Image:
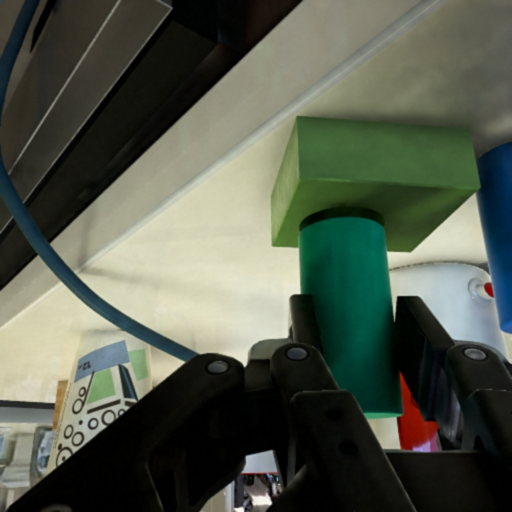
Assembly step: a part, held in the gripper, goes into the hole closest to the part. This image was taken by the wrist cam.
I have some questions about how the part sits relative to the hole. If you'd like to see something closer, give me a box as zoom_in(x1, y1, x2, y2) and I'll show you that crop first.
zoom_in(200, 130, 500, 430)
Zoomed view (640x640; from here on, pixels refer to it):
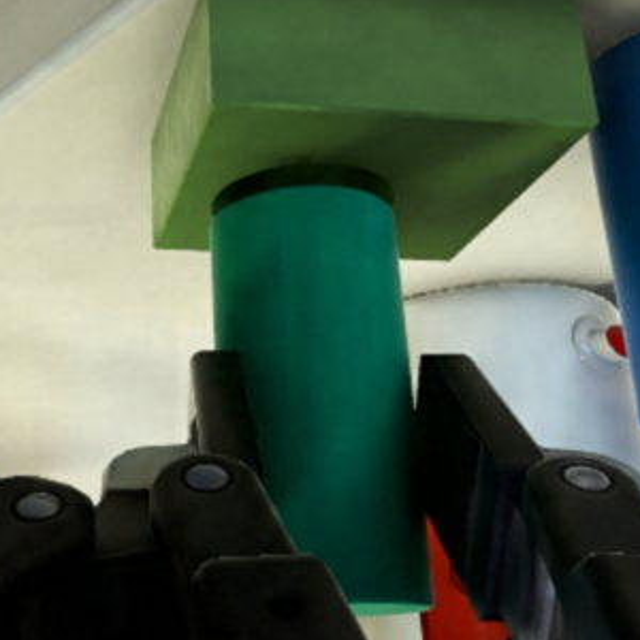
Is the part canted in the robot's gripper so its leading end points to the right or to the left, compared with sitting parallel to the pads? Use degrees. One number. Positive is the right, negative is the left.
-1
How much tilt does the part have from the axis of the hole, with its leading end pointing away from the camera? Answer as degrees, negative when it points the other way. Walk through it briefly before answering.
Leading end at [300, 222]
50 mm back along its center line: [323, 535]
If it were straight, that would be at [323, 534]
The difference has a component of 0.6 px further from the camera
At about 0.98 px/mm, that's 0.6 / 0.98 = 0.6 mm
Its back end leans asin(0.6 / 50) = 1° that way, so its leading end points nearer to the camera
=> -1
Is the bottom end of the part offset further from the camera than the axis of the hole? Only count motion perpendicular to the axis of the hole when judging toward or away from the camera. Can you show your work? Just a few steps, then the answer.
Leading end at [300, 222], hole at [302, 204]
Gap along the axis ≈ 5.4 mm
Pushed straight in, it lands at [298, 192]
Its miss has a component of 12.8 px nearer to the camera
Scale that way ≈ 2.52 px/mm
Offset = 12.8 / 2.52 = 5.1 mm
=> No
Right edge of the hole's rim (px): [394, 196]
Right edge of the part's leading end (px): [393, 214]
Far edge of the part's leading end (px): [303, 255]
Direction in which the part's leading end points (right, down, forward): [-0.01, -0.93, 0.36]
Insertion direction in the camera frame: [-0.01, -0.93, 0.37]
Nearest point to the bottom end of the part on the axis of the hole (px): [304, 234]
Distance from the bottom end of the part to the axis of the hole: 5.1 mm
